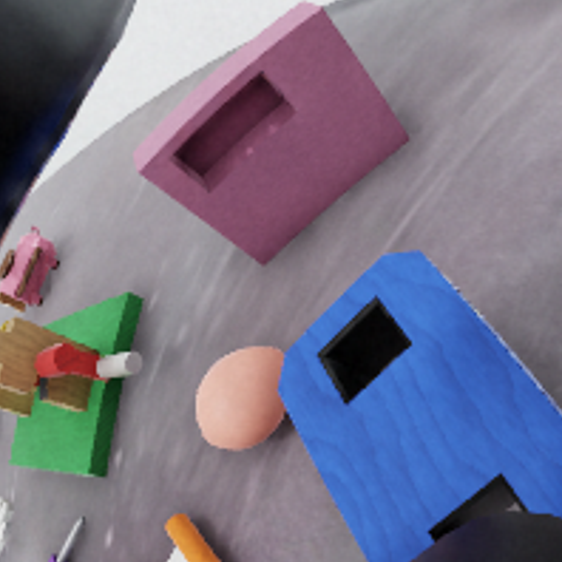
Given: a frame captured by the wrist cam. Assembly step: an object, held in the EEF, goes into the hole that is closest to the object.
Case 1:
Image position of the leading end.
(359, 321)

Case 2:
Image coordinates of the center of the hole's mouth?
(233, 133)

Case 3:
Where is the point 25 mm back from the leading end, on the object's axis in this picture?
(399, 379)

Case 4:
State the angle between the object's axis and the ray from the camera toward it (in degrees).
51.0

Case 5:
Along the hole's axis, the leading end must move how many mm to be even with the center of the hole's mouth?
Hard to tell at this size: about 124 to 150 mm. A closer look would settle it.

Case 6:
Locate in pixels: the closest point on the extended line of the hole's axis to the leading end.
(358, 298)

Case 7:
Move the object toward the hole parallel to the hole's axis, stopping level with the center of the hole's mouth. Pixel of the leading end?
(236, 149)

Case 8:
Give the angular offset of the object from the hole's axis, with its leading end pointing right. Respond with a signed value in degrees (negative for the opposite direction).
1.0

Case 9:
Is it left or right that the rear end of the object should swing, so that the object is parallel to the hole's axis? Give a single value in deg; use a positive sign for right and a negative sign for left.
1.0

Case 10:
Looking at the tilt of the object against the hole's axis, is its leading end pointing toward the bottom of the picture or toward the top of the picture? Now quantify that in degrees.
0.0 degrees

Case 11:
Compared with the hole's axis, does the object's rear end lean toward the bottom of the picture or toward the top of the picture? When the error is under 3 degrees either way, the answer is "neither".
neither

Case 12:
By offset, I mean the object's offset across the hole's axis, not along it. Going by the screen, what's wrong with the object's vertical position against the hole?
It's low

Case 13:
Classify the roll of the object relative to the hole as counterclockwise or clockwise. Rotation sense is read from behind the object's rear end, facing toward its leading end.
Counterclockwise
